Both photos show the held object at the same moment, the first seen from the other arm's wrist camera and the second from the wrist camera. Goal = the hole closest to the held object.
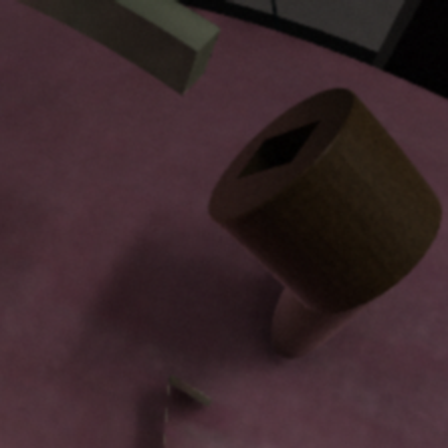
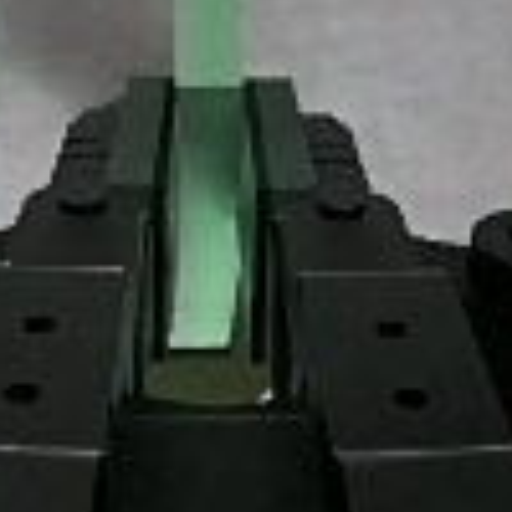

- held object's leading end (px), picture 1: (201, 63)
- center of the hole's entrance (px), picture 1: (276, 150)
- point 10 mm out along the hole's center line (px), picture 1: (249, 123)
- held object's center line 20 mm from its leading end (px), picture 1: (130, 23)
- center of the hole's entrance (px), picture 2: (190, 294)
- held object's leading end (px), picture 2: (196, 296)
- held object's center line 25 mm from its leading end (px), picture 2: (199, 227)
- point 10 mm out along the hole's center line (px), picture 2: (189, 290)
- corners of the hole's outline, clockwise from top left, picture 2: (149, 234), (229, 233), (231, 355), (150, 355)
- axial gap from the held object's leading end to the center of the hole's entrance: 29 mm
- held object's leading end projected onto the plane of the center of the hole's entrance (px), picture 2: (199, 307)
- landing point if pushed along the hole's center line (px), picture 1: (286, 143)
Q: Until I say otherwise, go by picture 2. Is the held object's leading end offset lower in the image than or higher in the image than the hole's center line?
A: lower
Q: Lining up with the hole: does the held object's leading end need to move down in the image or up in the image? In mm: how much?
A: 3 mm up
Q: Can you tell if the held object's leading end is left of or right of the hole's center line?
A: right
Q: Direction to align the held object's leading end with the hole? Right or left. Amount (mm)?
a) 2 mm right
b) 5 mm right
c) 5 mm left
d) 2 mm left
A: d
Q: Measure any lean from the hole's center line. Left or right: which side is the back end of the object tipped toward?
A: Right
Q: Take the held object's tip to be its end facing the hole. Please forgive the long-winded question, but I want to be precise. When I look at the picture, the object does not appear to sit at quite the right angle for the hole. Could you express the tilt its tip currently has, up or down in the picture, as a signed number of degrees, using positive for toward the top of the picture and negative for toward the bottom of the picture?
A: -21°
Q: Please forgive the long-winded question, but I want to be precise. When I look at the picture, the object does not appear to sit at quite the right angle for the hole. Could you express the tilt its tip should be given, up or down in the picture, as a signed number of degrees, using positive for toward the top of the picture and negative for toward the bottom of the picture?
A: +21°
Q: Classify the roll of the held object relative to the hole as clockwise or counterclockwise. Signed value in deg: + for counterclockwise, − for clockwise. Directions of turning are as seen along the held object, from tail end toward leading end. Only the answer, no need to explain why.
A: 1
